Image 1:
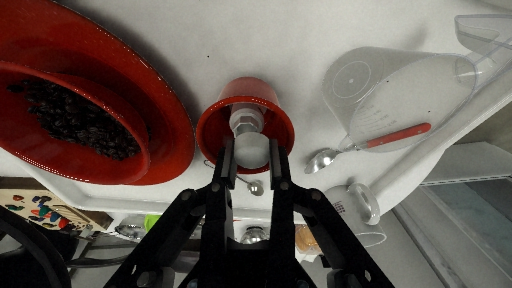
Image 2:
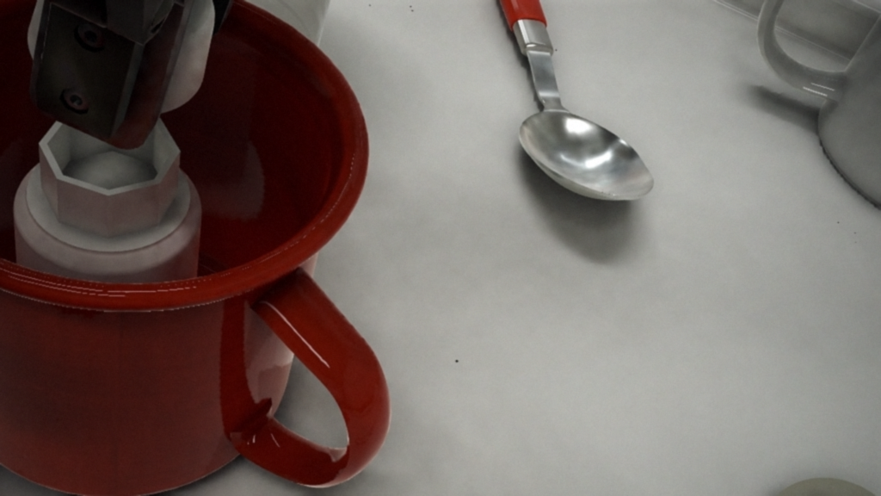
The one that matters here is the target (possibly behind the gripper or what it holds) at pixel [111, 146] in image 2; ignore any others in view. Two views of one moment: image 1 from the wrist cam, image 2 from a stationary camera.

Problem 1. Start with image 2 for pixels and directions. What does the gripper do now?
Swing the grasped cap's back end 9° left and 6° away from the camera, pivoting on its leading end. Move the grasped cap 6 mm toward the camera. Then slide it straight on.
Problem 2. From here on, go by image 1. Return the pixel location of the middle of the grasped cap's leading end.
(252, 144)
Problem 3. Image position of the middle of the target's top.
(246, 133)
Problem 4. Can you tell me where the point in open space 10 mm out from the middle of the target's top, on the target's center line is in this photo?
(246, 139)
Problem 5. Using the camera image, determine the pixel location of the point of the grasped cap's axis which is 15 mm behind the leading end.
(251, 159)
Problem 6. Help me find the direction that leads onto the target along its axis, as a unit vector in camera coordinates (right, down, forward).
[-0.01, -0.64, 0.77]
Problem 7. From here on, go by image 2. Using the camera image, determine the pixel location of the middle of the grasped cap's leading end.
(119, 50)
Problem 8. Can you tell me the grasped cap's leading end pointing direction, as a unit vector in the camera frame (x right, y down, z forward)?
[-0.40, 0.57, 0.71]
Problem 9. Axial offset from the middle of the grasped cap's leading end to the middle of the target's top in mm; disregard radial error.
19 mm
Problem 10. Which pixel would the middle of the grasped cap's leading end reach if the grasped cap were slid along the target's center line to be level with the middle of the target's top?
(117, 127)
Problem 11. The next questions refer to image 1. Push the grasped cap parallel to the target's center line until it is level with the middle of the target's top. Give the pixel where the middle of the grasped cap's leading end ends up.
(252, 132)
